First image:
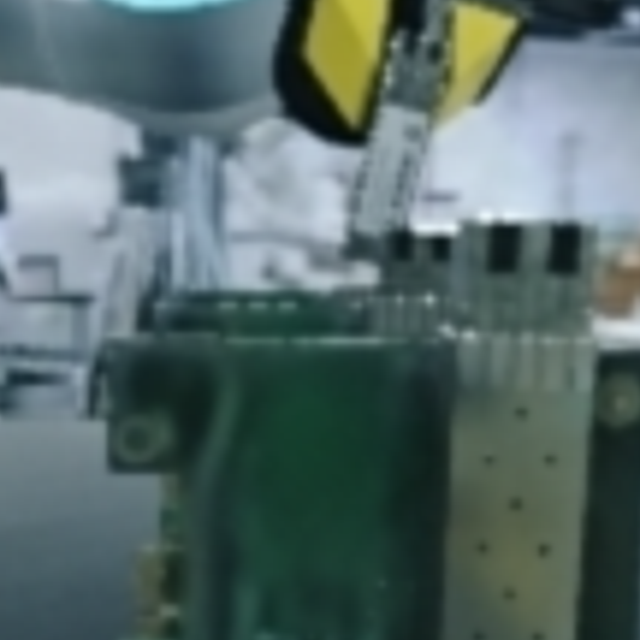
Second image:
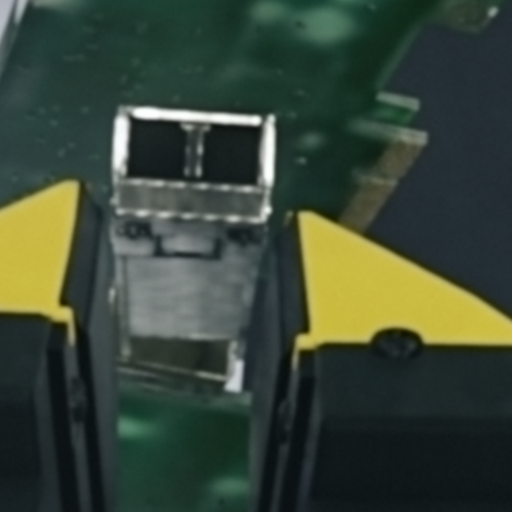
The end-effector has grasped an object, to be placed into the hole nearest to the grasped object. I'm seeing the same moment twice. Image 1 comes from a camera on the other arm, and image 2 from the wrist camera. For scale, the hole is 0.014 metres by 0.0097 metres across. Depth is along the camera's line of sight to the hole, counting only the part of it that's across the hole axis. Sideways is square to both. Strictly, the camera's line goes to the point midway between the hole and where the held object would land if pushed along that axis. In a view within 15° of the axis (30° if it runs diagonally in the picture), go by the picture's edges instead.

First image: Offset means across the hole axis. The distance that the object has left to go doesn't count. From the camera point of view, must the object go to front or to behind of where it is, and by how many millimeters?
To front, 1.5 mm

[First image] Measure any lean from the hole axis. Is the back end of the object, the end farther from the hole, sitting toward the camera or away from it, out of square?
Away from it

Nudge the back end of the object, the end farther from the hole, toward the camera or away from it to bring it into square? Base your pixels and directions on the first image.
Toward the camera

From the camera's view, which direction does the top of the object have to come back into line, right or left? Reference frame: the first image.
Left
